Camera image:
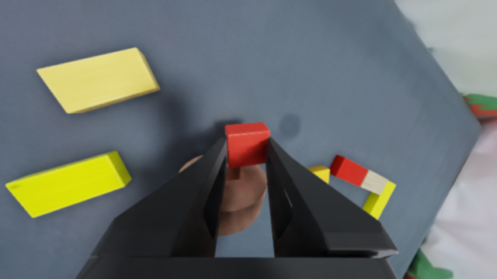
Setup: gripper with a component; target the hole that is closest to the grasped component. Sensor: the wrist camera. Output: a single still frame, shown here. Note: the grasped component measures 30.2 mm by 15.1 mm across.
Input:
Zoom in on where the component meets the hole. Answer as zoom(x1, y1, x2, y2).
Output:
zoom(140, 80, 290, 230)
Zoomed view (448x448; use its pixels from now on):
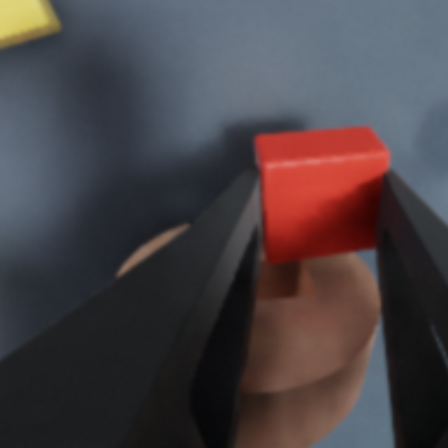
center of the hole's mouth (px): (253, 279)
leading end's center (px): (318, 240)
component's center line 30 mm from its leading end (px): (321, 142)
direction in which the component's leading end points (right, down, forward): [-0.03, 0.85, 0.53]
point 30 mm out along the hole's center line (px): (261, 184)
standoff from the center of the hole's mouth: 14.1 mm
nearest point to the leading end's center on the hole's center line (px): (257, 237)
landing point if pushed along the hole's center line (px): (311, 281)
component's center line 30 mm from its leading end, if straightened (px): (333, 137)

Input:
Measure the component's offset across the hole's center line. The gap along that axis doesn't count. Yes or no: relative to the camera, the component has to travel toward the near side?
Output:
Yes

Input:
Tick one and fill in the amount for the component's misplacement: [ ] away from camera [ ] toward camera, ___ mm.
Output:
Away from camera, 2.0 mm

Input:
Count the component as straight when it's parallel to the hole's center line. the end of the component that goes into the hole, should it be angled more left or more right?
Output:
left

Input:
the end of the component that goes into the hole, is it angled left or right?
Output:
right

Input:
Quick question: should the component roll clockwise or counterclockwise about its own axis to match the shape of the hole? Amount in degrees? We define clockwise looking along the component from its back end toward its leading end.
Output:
counterclockwise, 2°

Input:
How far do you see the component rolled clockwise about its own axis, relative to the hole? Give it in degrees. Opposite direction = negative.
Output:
+2

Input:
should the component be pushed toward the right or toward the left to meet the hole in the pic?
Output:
toward the left

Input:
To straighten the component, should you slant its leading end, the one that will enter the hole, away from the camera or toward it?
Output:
toward

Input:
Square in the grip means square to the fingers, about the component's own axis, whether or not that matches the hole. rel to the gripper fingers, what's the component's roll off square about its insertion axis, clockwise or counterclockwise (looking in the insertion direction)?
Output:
counterclockwise

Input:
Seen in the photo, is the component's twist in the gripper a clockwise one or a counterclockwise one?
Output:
It's a counterclockwise twist.
